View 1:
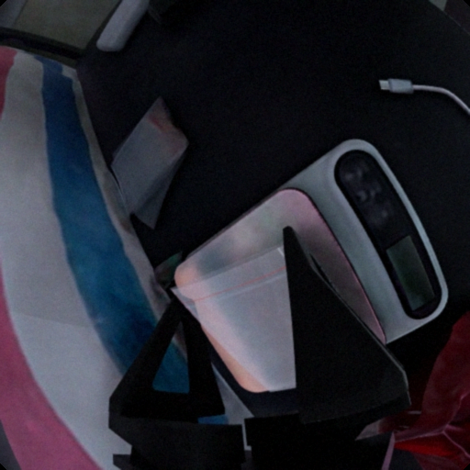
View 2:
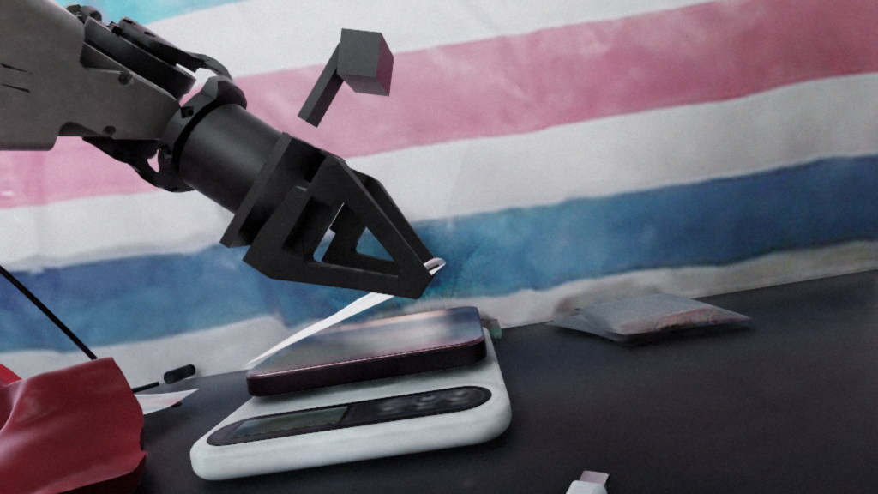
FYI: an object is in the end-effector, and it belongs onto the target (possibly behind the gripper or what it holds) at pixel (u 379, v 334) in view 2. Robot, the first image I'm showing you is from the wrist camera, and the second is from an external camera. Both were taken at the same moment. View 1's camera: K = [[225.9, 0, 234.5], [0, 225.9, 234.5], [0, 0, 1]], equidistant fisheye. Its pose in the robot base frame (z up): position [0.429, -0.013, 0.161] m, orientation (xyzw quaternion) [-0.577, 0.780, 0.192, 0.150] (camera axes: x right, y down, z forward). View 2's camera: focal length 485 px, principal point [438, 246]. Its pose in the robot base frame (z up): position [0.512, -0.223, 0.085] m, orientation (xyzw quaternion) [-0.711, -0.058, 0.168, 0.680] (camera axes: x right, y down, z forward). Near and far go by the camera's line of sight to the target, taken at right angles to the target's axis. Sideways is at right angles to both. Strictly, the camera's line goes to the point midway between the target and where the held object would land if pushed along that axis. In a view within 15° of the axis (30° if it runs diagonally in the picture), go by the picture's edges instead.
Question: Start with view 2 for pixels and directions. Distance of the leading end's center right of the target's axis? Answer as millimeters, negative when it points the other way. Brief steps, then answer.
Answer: Leading end at [356, 309], target at [379, 334]
Gap along the axis ≈ 18.5 mm
Pushed straight on, it lands at [361, 339]
Its miss has a component of 18.0 px left
Scale that way ≈ 1.65 px/mm
Offset = 18.0 / 1.65 = 10.9 mm
Answer: -10.9
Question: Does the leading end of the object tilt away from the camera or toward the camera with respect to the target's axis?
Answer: toward
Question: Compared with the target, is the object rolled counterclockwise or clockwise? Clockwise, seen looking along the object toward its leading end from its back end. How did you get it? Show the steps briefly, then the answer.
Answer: Across its leading end, its midline runs from [274, 347] to [442, 268]
Matched to the target, that would run from [272, 348] to [442, 268]
So it's rolled about 2° clockwise
Answer: clockwise
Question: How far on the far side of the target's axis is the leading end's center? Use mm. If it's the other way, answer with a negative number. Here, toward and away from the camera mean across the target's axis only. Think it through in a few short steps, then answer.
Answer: View 2: leading end at [356, 309], target at [379, 334]
View 1: leading end at [277, 336], target at [268, 314]
Let g be the gap along the axis, d the offset away from view 2's camera, and s the offset to the right in view 2
s ≈ -10.9 mm
In view 2 it looks 17.2 mm out along the axis: 0.99 g + 0.17 d = 17.2
In view 1 it looks 7.6 mm out along the axis: 0.54 g + 0.82 d - 0.2 s = 7.6
Solving: g = 18.3 mm, d = -5.4 mm
Answer: -5.4
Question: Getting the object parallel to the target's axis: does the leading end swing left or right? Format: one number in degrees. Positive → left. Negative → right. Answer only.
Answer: 16
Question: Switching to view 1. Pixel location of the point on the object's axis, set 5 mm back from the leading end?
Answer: [275, 342]
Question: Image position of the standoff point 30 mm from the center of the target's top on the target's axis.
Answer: [251, 337]
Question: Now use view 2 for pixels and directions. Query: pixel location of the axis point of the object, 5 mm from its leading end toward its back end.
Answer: [353, 301]
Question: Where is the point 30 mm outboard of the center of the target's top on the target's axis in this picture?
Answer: [371, 286]
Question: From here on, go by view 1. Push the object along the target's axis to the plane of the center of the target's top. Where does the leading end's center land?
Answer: [285, 321]
